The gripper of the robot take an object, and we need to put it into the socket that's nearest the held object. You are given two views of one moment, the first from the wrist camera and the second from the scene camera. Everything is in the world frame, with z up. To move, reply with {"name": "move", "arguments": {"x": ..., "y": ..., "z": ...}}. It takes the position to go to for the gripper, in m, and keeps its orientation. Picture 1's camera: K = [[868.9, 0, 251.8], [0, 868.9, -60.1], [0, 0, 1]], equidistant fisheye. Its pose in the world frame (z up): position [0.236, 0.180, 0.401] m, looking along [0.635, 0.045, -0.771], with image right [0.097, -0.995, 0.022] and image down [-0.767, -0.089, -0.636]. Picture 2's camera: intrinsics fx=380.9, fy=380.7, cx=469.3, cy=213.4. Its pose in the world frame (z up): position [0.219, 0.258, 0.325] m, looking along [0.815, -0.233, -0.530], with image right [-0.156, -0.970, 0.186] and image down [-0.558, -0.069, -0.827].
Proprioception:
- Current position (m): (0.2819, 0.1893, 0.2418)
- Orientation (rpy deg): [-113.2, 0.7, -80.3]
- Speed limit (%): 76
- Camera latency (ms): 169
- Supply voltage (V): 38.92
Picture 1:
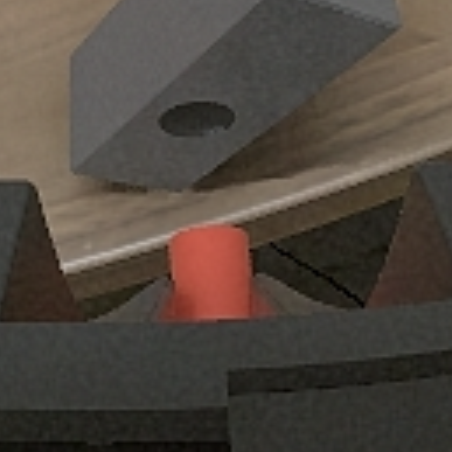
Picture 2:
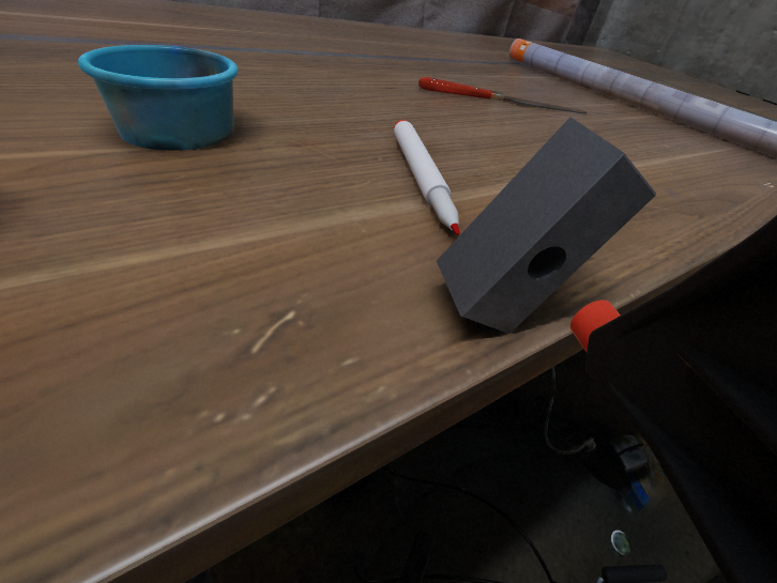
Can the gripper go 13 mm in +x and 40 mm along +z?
{"name": "move", "arguments": {"x": 0.2949, "y": 0.1893, "z": 0.2818}}

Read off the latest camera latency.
169 ms
